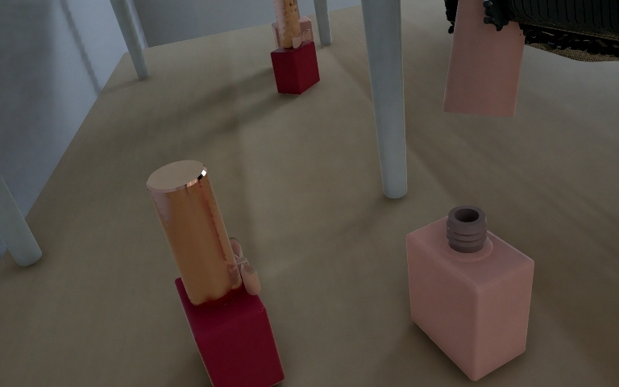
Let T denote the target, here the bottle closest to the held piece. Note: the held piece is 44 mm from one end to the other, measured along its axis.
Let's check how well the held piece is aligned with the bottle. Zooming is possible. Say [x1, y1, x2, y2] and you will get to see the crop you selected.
[279, 0, 619, 340]
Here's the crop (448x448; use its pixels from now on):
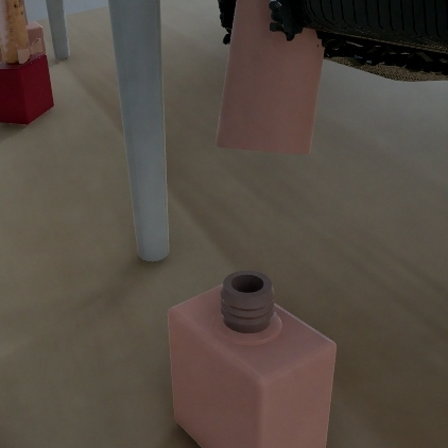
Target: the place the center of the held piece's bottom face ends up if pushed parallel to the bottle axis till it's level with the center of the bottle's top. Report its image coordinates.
[258, 281]
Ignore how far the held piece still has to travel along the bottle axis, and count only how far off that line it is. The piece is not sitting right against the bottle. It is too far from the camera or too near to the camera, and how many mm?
Too far from the camera, by 0.9 mm.
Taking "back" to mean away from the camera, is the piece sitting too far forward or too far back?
too far back
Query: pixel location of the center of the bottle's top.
[247, 283]
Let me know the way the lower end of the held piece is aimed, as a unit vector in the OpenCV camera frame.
[-0.07, 0.98, 0.20]
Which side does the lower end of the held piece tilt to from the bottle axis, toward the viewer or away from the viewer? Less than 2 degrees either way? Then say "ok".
Toward
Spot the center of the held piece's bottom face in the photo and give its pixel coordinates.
[261, 150]
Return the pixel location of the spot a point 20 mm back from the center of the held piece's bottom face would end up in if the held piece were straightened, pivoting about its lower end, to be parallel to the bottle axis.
[264, 44]
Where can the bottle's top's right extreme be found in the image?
[272, 284]
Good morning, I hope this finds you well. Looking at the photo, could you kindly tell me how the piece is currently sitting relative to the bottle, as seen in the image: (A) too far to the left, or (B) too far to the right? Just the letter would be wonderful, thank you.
B
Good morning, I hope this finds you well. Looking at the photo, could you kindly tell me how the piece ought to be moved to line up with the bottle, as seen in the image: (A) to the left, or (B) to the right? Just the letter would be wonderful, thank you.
A
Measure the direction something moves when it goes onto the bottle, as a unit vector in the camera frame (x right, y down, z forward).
[0.16, 0.84, 0.52]
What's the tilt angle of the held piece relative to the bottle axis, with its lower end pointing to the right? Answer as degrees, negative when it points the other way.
-7
